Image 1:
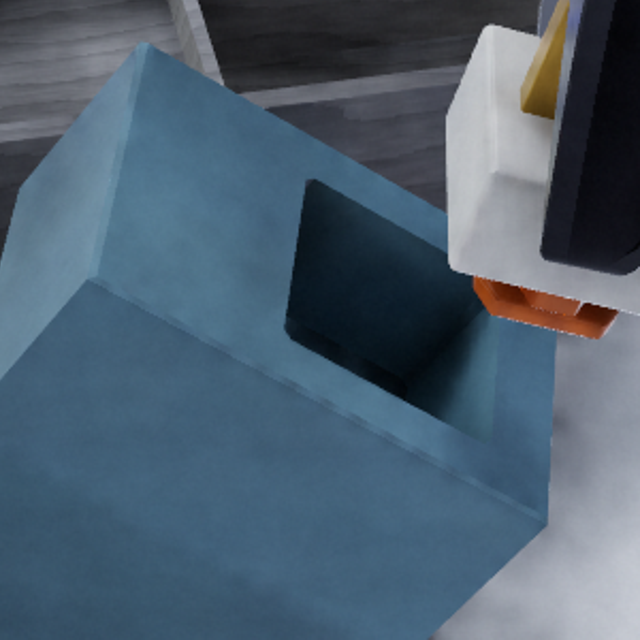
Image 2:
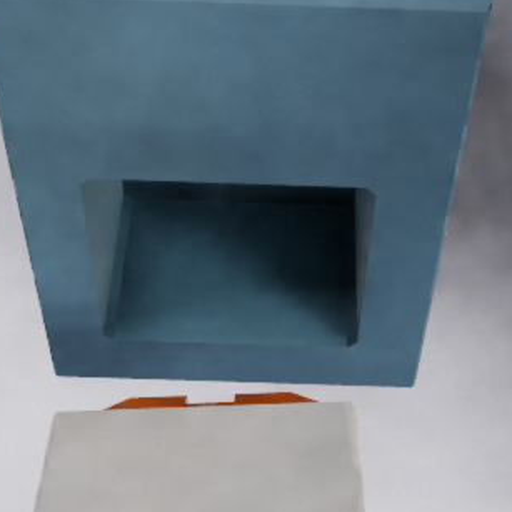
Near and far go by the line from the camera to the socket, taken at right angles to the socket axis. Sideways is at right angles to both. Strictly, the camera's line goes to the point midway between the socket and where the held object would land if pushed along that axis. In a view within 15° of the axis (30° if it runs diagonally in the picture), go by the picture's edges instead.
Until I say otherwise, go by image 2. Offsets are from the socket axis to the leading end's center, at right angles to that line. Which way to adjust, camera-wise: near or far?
Near.
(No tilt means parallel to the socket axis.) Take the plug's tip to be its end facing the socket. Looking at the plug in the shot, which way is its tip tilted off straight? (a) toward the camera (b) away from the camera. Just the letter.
b
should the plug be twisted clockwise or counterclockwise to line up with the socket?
clockwise
